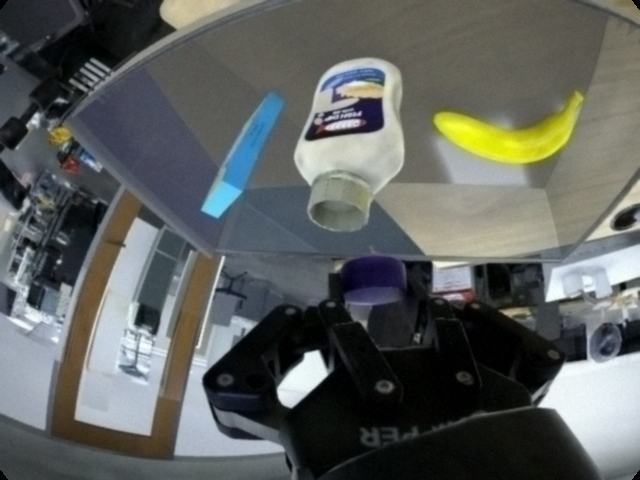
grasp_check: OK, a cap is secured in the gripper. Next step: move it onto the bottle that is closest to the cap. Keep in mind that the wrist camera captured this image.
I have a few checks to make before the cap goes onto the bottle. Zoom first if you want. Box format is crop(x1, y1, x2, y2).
crop(260, 130, 480, 350)
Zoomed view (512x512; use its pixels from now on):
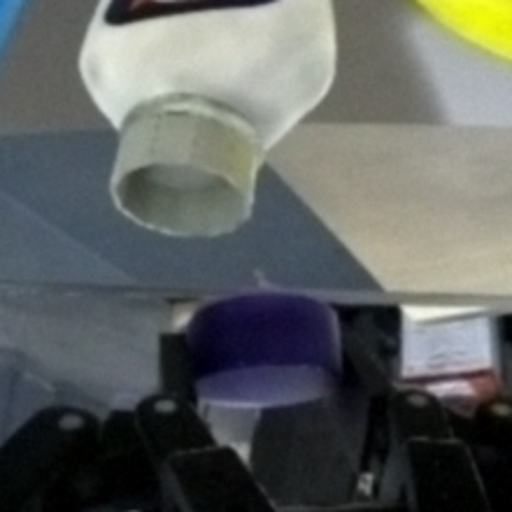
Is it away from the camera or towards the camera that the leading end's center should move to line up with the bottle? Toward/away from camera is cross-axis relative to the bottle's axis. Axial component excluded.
Towards
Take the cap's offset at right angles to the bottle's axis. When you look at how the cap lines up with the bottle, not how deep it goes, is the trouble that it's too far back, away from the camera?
Yes
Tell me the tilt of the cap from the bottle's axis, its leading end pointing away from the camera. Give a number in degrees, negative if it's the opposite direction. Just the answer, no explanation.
1
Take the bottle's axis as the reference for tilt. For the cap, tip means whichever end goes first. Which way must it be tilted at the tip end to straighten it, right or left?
right
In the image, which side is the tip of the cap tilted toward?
Left
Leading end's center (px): (260, 324)
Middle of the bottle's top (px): (180, 202)
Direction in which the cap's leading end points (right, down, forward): [0.01, -0.89, 0.46]
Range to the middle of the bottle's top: 16.0 cm
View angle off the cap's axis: 69°
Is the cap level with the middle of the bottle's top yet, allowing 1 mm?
No
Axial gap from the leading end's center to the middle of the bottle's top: 22.0 mm
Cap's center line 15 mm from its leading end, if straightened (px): (254, 378)
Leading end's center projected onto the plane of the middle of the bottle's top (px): (267, 251)
